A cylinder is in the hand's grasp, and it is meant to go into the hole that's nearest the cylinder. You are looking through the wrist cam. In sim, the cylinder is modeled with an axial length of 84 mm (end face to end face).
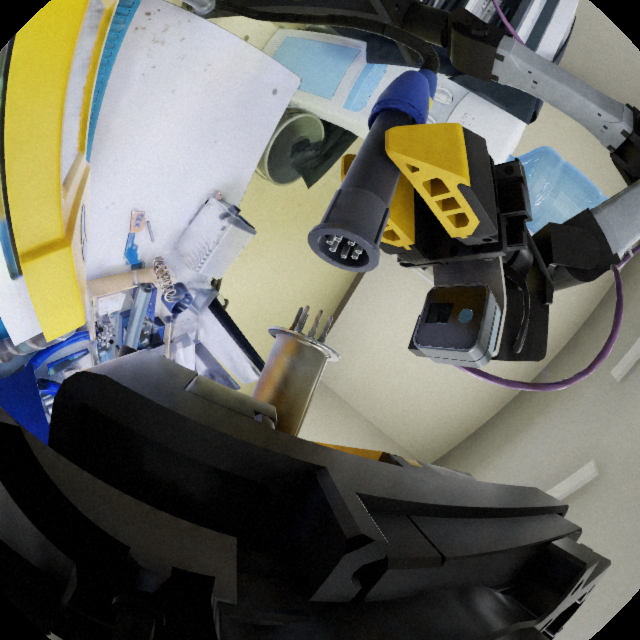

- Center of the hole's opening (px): (342, 252)
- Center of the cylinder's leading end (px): (316, 313)
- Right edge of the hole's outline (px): (367, 262)
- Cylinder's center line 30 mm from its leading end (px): (286, 386)
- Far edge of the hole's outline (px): (337, 263)
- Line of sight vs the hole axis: 61°
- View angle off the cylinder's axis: 73°
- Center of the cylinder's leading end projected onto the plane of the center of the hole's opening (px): (339, 259)
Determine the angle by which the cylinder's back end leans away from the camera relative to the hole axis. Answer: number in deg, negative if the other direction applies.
-2
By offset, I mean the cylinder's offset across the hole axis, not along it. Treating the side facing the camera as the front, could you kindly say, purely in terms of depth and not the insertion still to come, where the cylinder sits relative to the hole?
Behind it
